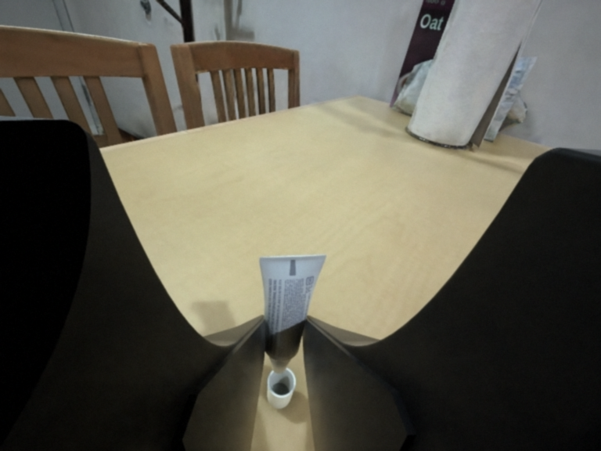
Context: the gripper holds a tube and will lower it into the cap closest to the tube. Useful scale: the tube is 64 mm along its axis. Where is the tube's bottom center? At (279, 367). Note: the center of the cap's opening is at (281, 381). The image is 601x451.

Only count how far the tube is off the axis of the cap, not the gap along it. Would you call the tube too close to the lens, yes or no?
Yes

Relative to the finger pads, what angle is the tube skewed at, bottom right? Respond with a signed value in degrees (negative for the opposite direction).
-3

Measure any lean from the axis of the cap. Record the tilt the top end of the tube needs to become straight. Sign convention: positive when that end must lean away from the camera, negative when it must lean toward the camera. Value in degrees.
-10°

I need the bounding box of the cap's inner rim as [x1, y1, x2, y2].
[269, 368, 293, 395]

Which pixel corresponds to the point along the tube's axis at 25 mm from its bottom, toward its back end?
(283, 330)

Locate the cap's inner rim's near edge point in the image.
(279, 395)

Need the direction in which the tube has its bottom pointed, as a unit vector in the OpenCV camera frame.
[-0.12, 0.88, 0.46]

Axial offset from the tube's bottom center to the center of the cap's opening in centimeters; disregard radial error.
2.06 cm

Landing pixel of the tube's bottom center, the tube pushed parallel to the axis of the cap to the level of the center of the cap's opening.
(275, 385)

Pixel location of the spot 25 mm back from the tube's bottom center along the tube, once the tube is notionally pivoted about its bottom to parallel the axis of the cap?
(283, 340)
